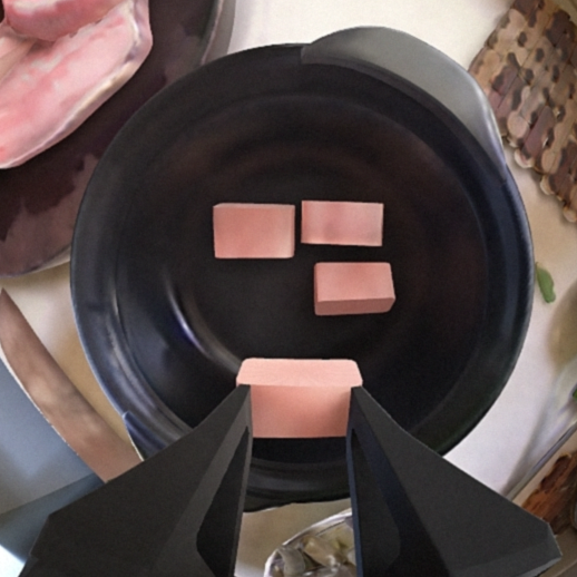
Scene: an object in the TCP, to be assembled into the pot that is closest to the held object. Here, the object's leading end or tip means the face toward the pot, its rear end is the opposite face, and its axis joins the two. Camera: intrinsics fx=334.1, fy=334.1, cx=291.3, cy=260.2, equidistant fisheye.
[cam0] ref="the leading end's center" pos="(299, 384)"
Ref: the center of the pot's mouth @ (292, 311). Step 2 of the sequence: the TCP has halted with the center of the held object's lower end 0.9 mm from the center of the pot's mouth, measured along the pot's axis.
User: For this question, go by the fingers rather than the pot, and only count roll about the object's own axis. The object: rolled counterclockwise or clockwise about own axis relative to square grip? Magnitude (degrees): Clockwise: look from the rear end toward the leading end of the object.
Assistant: 1° counterclockwise
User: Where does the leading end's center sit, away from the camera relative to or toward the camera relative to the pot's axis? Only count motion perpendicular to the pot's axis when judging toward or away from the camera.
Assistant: away
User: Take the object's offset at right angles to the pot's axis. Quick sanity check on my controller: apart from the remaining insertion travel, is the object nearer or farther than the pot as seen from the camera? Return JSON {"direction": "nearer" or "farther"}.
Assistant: {"direction": "farther"}
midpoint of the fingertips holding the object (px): (300, 396)
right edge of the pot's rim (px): (515, 316)
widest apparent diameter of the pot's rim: 441 px
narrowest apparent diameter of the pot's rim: 429 px
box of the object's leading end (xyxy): [246, 357, 353, 406]
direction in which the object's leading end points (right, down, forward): [0.03, -0.14, 0.99]
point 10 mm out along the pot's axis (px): (291, 321)
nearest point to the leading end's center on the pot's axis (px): (292, 312)
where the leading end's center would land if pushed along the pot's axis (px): (299, 383)
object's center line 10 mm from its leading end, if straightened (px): (299, 399)
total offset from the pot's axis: 27.7 mm
